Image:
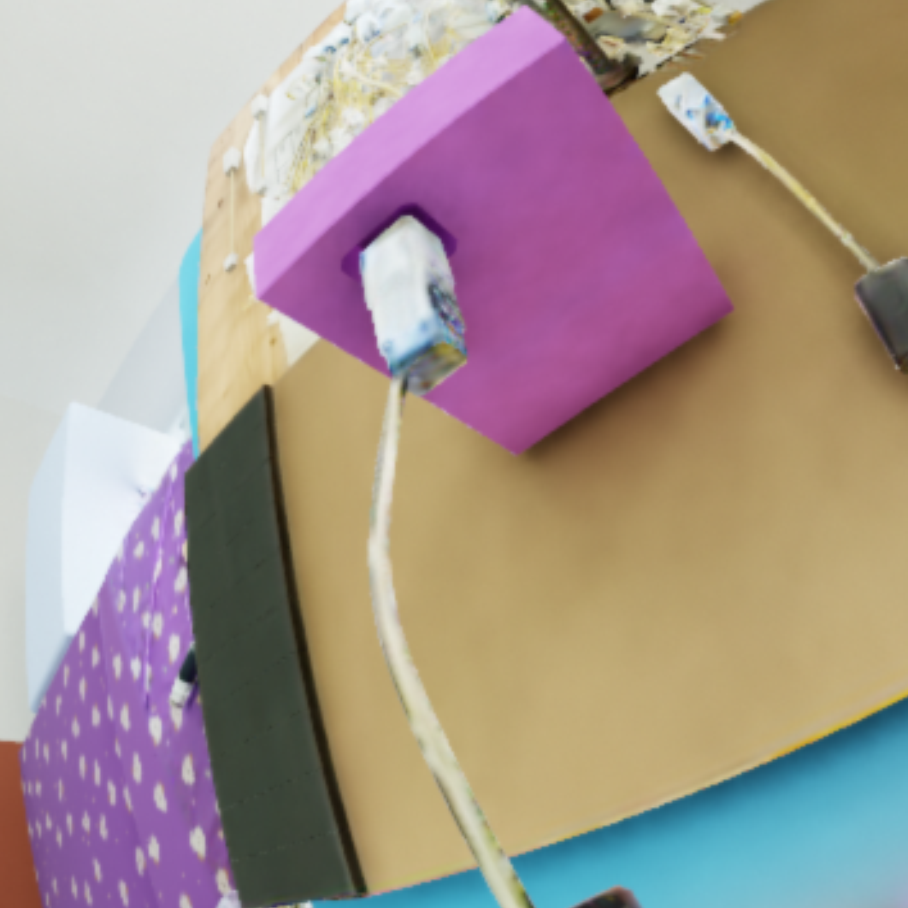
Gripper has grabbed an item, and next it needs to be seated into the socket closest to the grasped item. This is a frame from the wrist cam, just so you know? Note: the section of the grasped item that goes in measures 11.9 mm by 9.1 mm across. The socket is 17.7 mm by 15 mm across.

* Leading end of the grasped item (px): (398, 247)
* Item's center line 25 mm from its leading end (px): (427, 344)
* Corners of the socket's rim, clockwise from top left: (333, 265), (410, 197), (463, 245), (390, 305)
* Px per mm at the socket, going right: 5.7
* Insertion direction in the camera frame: [-0.36, -0.83, 0.43]

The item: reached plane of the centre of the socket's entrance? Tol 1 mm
No
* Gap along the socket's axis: 5.8 mm
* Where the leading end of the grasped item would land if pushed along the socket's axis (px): (392, 229)

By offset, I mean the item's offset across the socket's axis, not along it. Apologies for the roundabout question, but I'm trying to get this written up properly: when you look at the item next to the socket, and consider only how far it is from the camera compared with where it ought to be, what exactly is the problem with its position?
It's too close to the camera

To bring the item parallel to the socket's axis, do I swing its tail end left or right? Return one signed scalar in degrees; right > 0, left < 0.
1

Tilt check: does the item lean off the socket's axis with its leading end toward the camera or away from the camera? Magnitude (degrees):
1° away

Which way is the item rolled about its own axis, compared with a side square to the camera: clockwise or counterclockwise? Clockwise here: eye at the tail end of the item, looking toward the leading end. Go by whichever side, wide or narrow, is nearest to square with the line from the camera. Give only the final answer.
Counterclockwise
